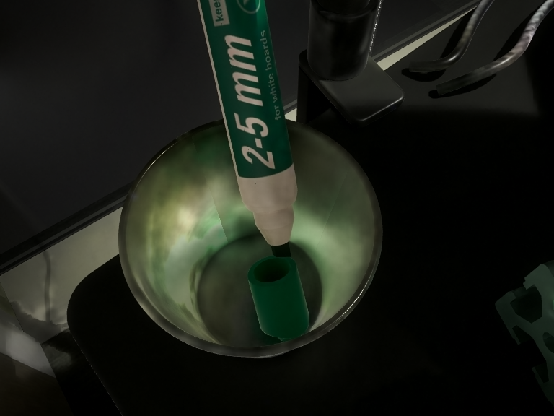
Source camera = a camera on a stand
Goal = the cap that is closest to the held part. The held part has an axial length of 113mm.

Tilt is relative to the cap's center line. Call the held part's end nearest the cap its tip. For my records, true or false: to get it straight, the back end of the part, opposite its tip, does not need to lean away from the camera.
True
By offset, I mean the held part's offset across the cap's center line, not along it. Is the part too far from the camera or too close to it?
Too close to the camera, by 3.3 mm.
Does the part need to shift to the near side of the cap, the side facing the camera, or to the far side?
far
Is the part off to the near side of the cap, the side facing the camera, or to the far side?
near
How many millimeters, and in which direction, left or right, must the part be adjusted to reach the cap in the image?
4.9 mm, left
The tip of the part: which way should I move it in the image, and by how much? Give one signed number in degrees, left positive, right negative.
-3°
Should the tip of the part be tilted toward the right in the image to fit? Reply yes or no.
yes
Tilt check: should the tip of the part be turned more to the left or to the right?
right
